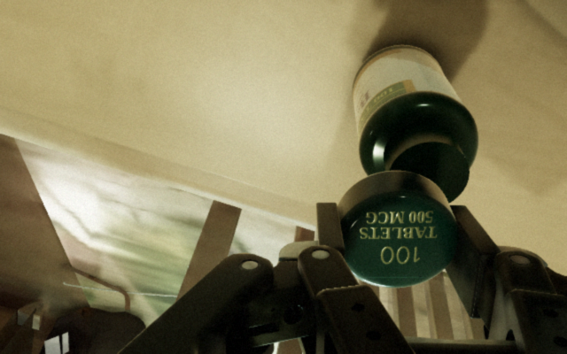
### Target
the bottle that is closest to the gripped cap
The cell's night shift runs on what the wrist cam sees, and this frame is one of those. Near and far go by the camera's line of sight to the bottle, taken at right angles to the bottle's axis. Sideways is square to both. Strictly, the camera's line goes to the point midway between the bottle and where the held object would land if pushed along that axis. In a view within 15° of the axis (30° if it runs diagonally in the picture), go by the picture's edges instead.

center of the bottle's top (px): (428, 177)
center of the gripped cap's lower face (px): (391, 217)
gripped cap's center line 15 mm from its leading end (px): (396, 245)
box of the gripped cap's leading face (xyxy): [335, 169, 449, 260]
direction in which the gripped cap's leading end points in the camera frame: [0.08, -0.52, 0.85]
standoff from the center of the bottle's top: 24 mm
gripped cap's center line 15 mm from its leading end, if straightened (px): (396, 244)
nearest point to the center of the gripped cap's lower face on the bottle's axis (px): (440, 212)
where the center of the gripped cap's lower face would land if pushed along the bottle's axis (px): (384, 182)
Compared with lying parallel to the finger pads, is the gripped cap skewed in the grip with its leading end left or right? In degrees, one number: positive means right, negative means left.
1.8
